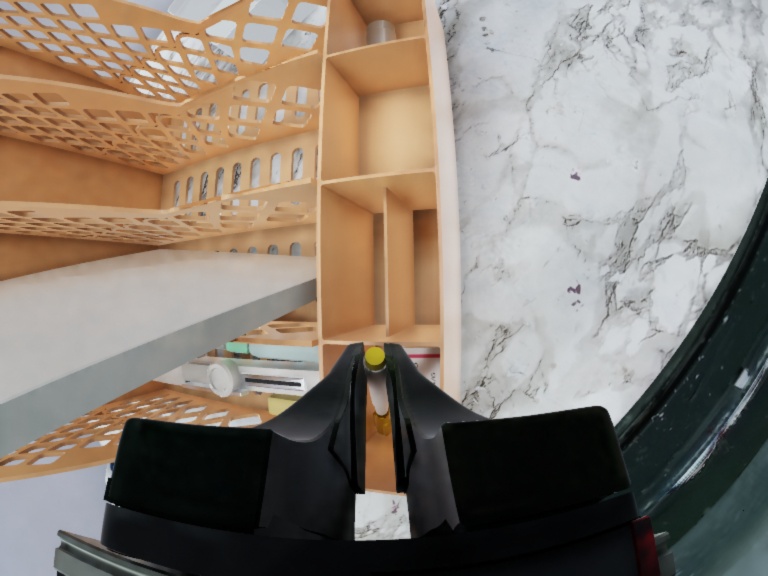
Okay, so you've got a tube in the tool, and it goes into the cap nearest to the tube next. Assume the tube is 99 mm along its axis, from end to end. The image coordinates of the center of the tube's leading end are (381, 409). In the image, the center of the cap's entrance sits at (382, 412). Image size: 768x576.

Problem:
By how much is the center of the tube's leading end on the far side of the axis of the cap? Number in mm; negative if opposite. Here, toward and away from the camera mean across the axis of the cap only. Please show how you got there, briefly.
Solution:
Leading end at (381, 409), cap at (382, 412)
Gap along the axis ≈ 10.3 mm
Pushed straight in, it lands at (382, 416)
Its miss has a component of 4.1 px closer to the camera
Scale that way ≈ 1.37 px/mm
Offset = 4.1 / 1.37 = 3.0 mm
Answer: -3.0

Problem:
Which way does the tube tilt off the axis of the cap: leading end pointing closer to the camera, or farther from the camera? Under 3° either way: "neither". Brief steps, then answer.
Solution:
If it were straight, the tube would be seen about 25° from end-on
It's seen about 12° from end-on
Its rear end leans 25 - 12 = 13° closer to the camera, so its leading end points farther from the camera
Answer: Farther

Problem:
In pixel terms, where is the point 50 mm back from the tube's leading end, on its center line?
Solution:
(379, 389)

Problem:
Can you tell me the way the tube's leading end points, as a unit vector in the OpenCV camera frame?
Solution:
[0.02, 0.51, 0.86]

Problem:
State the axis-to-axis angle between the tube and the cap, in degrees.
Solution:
14°
